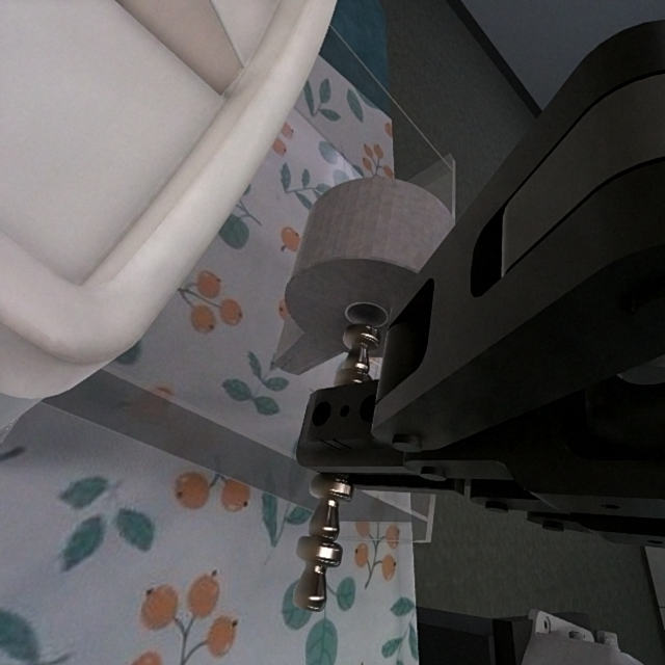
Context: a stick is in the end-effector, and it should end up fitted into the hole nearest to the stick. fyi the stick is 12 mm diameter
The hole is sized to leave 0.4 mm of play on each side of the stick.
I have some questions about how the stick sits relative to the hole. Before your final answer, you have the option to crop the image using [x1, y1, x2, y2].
[290, 280, 420, 410]
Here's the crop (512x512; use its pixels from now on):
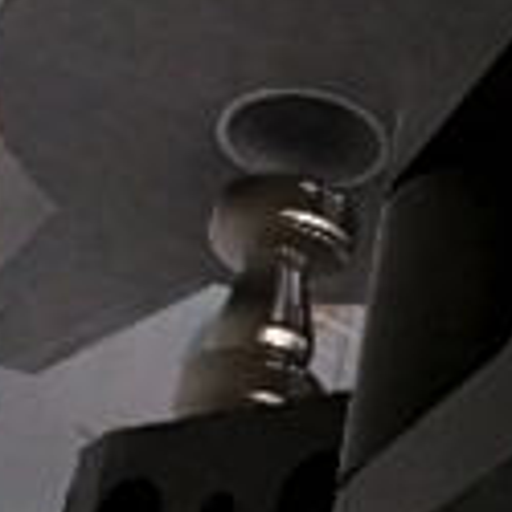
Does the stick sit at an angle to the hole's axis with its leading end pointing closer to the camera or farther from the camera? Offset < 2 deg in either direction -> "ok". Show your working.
Leading end at (290,200)
10 mm back along its center line: (268,307)
If it were straight, that would be at (272,304)
The difference has a component of 4.6 px farther from the camera
At about 6.08 px/mm, that's 4.6 / 6.08 = 0.8 mm
Its rear end leans asin(0.8 / 10) = 5° that way, so its leading end points closer to the camera
=> Closer
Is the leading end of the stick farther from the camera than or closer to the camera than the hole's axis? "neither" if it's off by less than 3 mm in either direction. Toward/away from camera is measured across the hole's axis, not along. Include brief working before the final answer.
Leading end at (290,200), hole at (302,140)
Gap along the axis ≈ 3.2 mm
Pushed straight in, it lands at (296,168)
Its miss has a component of 28.8 px farther from the camera
Scale that way ≈ 6.79 px/mm
Offset = 28.8 / 6.79 = 4.2 mm
=> Farther
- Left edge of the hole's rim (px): (225,127)
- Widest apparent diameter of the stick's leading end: 145 px
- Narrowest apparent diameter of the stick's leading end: 68 px
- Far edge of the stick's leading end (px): (285,233)
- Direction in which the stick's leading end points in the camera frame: [0.21, -0.86, 0.46]
